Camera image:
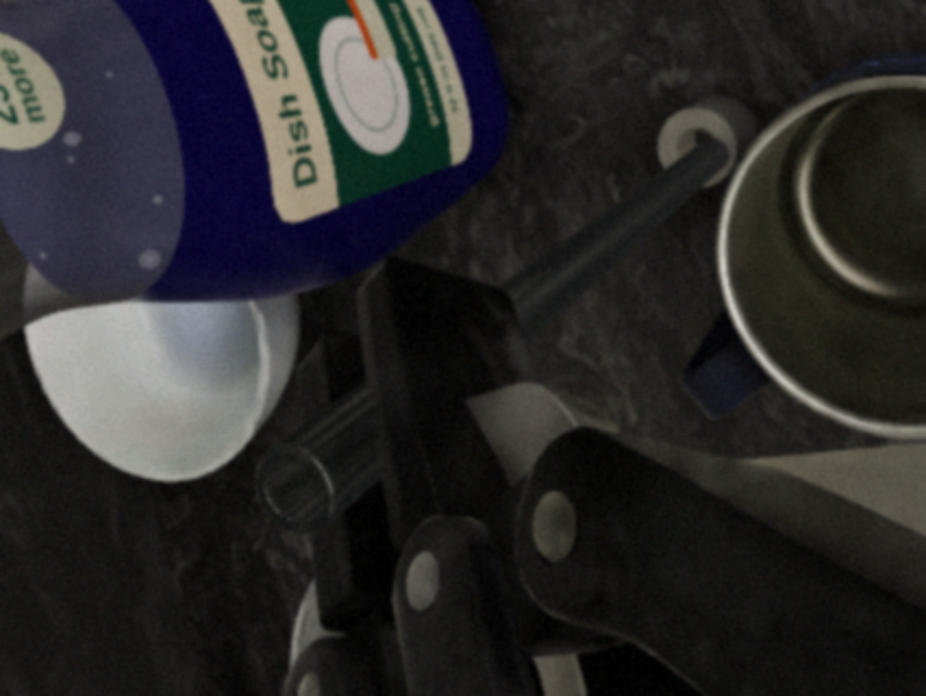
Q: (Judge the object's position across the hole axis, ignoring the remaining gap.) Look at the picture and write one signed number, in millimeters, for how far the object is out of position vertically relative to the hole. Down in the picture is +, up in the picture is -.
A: +1 mm
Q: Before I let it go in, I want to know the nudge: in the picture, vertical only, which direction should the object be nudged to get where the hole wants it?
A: Up
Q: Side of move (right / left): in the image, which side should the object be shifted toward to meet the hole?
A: Left
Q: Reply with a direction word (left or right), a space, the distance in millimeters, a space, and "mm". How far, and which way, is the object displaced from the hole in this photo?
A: right 6 mm
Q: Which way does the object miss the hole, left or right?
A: right
